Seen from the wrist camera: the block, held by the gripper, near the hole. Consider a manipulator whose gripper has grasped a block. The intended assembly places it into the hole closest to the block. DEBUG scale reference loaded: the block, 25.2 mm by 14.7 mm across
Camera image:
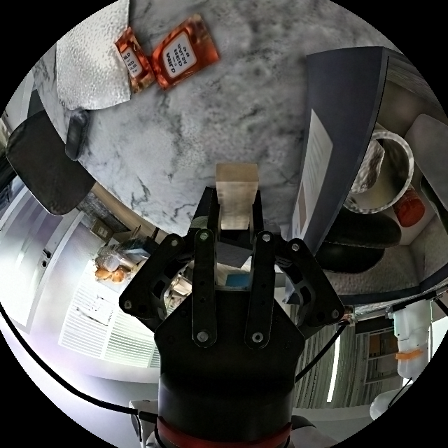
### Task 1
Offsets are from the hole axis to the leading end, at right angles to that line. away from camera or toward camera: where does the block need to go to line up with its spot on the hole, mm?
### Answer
away from camera, 6.2 mm

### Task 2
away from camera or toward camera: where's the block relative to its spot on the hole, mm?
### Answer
toward camera, 6.2 mm

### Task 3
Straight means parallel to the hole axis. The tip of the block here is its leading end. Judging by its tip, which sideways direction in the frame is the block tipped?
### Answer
Right

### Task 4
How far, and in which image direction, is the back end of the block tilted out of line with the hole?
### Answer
7° to the left

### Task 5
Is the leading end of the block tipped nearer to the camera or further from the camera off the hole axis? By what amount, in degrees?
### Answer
further, 16°

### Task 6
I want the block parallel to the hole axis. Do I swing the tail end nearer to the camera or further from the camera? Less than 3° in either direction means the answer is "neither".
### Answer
further

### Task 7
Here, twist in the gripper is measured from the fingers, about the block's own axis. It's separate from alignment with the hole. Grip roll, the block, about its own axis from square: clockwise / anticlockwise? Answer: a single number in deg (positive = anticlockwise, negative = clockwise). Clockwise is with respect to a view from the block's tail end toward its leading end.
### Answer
2

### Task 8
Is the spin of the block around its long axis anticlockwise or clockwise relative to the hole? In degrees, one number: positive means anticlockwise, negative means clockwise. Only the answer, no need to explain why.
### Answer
11
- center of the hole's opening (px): (229, 232)
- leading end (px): (234, 222)
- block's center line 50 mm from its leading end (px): (236, 194)
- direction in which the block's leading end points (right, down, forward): [0.03, 0.39, 0.92]
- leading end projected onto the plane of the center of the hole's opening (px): (228, 236)
